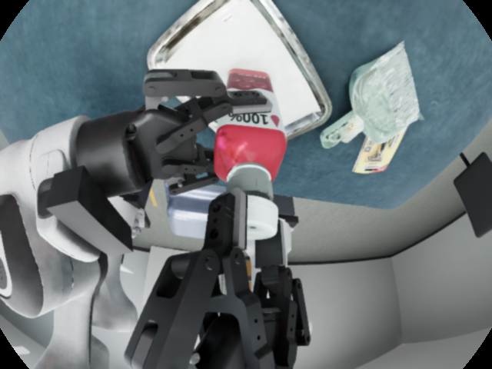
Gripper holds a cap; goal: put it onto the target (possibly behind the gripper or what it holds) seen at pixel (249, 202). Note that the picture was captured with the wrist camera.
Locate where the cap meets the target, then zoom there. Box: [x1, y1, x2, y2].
[190, 170, 290, 270]
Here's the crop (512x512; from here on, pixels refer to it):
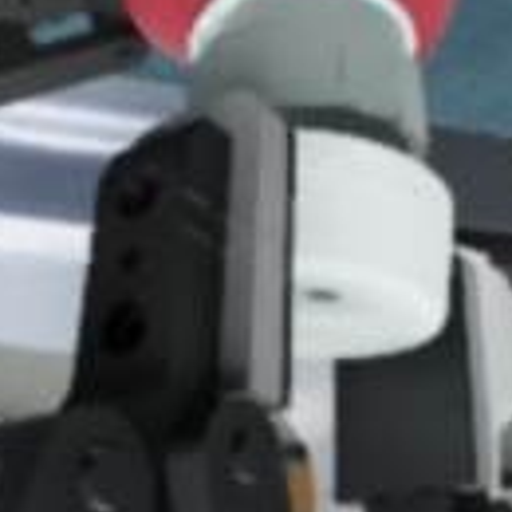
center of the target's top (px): (305, 167)
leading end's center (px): (306, 197)
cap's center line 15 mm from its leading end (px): (294, 298)
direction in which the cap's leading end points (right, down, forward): [0.11, -0.85, 0.52]
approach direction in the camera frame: [0.00, -0.81, 0.58]
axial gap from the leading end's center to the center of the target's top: 5.2 mm
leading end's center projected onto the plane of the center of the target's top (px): (306, 166)
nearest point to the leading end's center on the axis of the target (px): (305, 198)
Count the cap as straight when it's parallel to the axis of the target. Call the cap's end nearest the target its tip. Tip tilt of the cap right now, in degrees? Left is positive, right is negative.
-6°
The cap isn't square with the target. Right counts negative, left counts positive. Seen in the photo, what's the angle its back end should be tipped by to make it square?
-6°
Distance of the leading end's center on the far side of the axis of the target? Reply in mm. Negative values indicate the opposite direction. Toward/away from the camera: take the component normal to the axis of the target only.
-0.3
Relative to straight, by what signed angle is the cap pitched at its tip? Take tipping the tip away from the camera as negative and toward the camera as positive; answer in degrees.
+4°
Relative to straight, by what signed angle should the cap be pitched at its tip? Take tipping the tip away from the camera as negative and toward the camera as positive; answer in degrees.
-4°
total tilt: 8°
